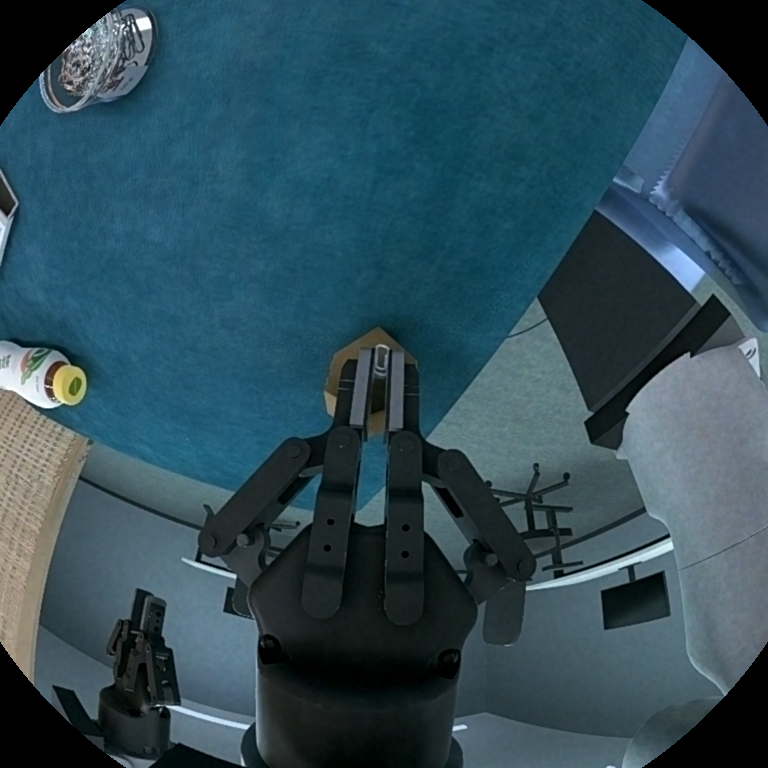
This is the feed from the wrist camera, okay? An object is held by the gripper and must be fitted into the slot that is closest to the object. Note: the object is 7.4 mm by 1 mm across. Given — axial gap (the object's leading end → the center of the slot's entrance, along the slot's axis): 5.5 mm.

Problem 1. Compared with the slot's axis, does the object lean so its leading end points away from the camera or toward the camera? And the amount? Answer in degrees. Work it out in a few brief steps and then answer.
If it were straight, the object would be seen about 43° from end-on
It's seen about 27° from end-on
Its tail end leans 43 - 27 = 16° toward the camera, so its leading end points away from the camera
Final answer: 16° away
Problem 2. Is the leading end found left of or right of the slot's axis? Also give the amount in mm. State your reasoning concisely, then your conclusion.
Leading end at (380, 374), slot at (372, 374)
Gap along the axis ≈ 5.5 mm
Pushed straight in, it lands at (379, 382)
Its miss has a component of 7.4 px right
Scale that way ≈ 1.92 px/mm
Offset = 7.4 / 1.92 = 3.9 mm
Final answer: 3.9 mm right
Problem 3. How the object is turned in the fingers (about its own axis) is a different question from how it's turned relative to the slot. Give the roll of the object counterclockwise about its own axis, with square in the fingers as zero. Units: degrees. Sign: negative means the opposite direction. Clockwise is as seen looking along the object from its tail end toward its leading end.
-11
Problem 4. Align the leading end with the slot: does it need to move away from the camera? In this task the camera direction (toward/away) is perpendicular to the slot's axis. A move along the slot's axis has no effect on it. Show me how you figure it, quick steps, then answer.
Leading end at (380, 374), slot at (372, 374)
Gap along the axis ≈ 5.5 mm
Pushed straight in, it lands at (379, 382)
Its miss has a component of 7.2 px toward the camera
Scale that way ≈ 1.42 px/mm
Offset = 7.2 / 1.42 = 5.1 mm
Final answer: yes
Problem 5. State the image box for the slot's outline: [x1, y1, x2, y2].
[362, 371, 382, 378]
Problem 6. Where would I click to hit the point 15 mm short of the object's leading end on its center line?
(381, 360)
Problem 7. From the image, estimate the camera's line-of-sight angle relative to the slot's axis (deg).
43
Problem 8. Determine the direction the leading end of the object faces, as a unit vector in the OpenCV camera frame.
[-0.04, 0.43, 0.90]
